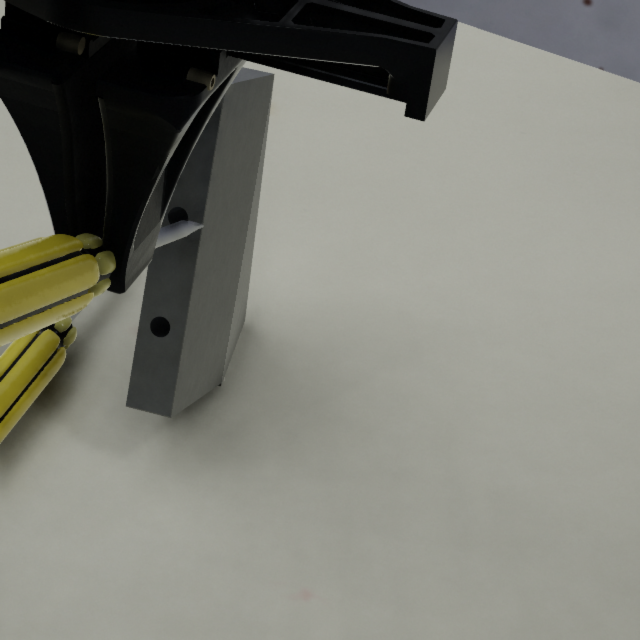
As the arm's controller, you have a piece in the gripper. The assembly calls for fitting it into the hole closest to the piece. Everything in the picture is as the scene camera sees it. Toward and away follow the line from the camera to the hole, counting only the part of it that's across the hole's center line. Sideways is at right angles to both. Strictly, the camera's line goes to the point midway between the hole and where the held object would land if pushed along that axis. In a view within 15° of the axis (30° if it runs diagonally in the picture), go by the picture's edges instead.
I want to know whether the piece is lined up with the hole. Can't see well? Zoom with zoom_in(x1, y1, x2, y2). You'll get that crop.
zoom_in(150, 170, 260, 280)
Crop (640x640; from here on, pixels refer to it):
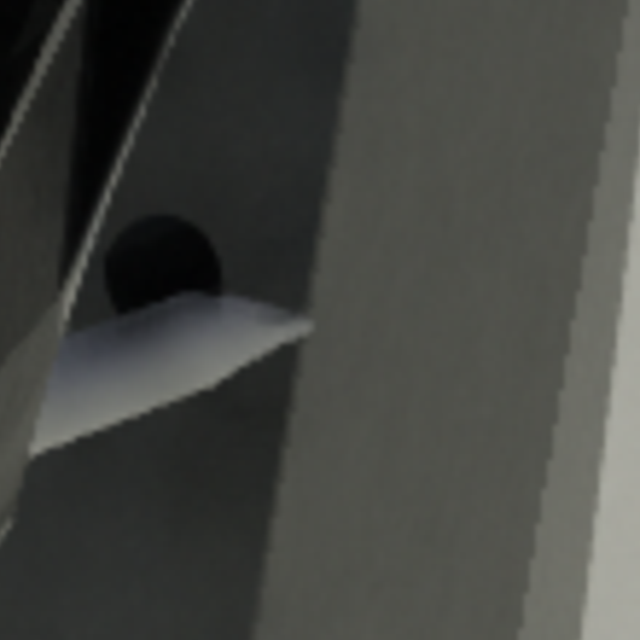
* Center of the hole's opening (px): [163, 275]
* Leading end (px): [266, 313]
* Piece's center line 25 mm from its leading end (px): [112, 370]
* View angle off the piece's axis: 19.5 deg
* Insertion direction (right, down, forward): [0.26, -0.18, 0.95]
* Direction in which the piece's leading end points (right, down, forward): [0.25, -0.16, 0.95]
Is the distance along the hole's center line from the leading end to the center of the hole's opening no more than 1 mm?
No
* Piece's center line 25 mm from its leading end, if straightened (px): [108, 381]
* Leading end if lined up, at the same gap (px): [145, 283]
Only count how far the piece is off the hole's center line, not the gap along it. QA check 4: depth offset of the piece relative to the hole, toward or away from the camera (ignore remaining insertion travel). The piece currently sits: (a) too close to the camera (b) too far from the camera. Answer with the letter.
a
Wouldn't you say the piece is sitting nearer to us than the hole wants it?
Yes
